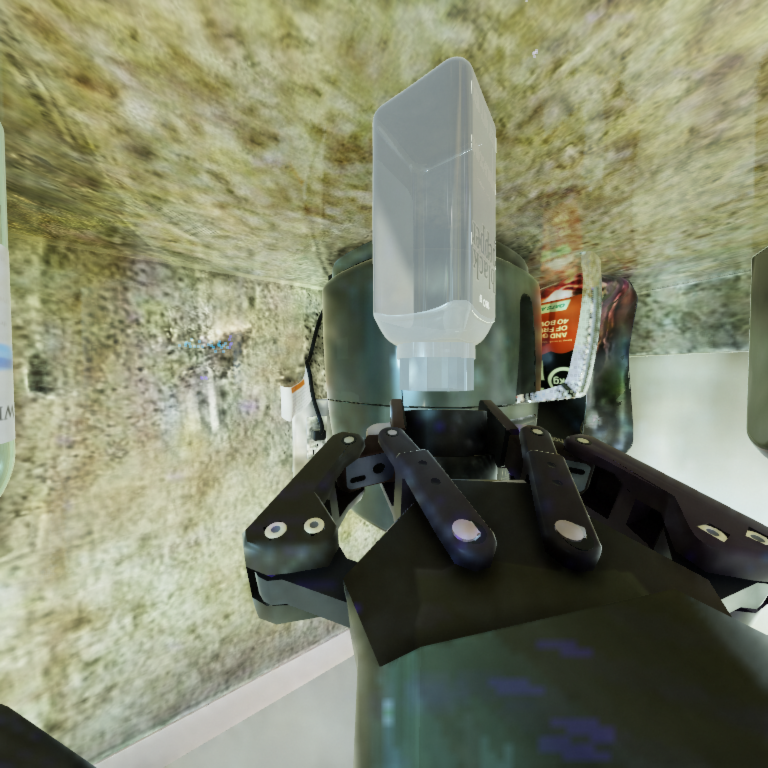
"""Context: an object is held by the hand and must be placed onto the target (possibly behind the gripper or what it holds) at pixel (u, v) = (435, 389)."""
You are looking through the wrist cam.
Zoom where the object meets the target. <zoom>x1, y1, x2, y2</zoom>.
<zoom>350, 330, 540, 520</zoom>
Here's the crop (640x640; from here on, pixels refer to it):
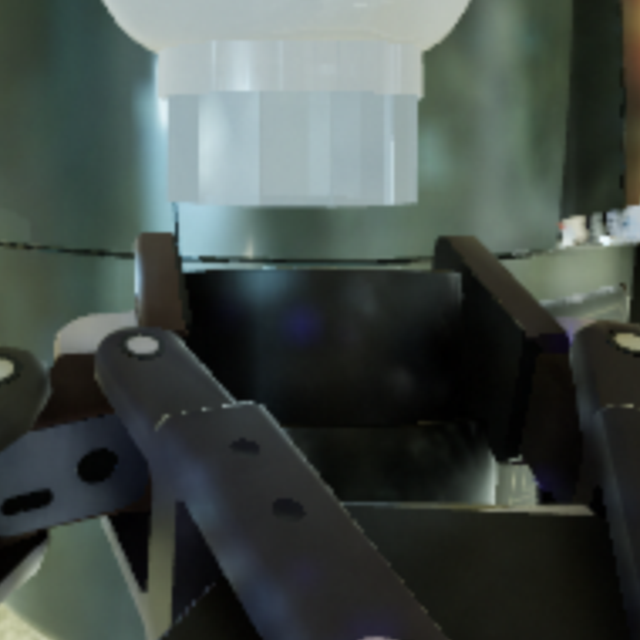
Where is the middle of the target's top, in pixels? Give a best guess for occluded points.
(287, 200)
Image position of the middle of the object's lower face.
(312, 272)
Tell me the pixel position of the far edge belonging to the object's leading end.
(311, 279)
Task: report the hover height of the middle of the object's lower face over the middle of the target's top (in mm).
12.1 mm
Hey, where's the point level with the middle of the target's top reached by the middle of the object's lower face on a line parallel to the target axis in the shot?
(312, 200)
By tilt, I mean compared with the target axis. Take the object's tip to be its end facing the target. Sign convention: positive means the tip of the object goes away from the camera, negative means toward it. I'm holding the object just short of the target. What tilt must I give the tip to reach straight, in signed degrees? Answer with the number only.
-10
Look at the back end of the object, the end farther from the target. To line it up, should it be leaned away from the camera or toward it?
Away
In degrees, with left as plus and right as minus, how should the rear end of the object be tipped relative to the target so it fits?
+2°
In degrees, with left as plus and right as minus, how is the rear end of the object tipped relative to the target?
-2°
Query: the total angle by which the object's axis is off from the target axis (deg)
10°
